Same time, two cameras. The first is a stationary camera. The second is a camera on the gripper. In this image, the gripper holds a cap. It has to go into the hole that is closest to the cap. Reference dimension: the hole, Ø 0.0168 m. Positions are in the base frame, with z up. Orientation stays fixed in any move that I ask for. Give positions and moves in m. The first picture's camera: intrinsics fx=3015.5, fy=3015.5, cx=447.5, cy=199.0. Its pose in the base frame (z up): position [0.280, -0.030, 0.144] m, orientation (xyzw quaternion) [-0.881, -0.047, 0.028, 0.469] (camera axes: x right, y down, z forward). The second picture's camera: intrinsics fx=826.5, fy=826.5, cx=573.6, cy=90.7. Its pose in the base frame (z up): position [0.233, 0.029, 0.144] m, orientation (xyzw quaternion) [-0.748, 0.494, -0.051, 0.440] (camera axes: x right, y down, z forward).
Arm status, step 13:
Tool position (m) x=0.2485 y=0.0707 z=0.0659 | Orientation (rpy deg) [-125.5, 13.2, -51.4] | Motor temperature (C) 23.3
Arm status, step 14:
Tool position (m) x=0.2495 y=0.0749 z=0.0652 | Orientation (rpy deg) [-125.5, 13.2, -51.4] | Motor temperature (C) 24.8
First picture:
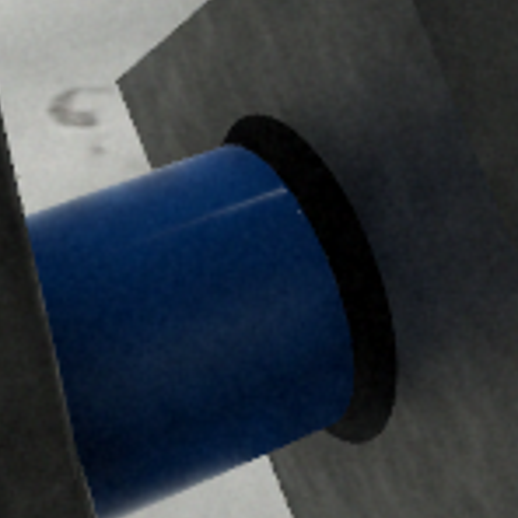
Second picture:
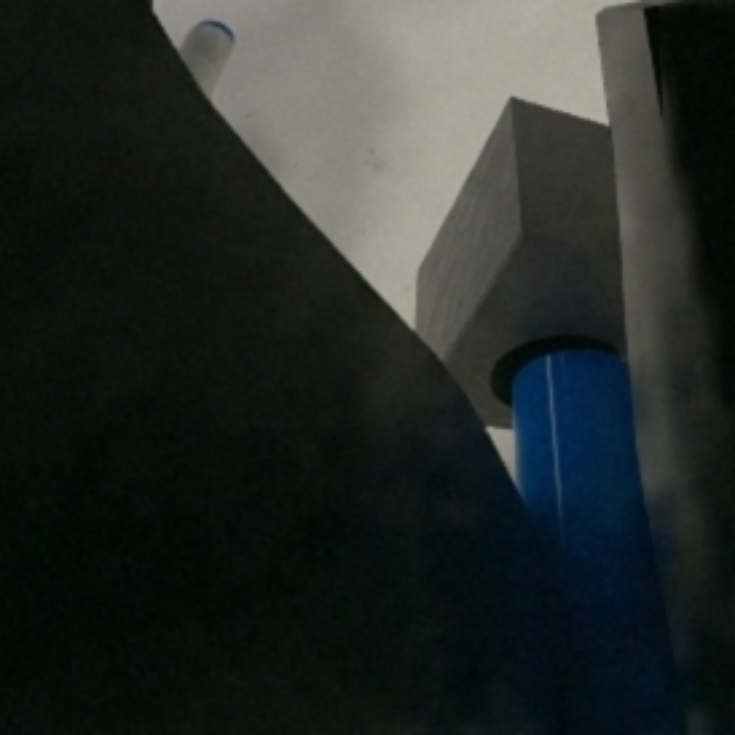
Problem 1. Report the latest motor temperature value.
24.8 C
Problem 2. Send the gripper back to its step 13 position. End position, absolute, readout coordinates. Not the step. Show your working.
Now at x=0.2495 y=0.0749 z=0.0652
Move by x=-0.0010 y=-0.0042 z=0.0007
x: 0.2495 - 0.0010 = 0.2485
y: 0.0749 - 0.0042 = 0.0707
z: 0.0652 + 0.0007 = 0.0659
Final answer: x=0.2485 y=0.0707 z=0.0659
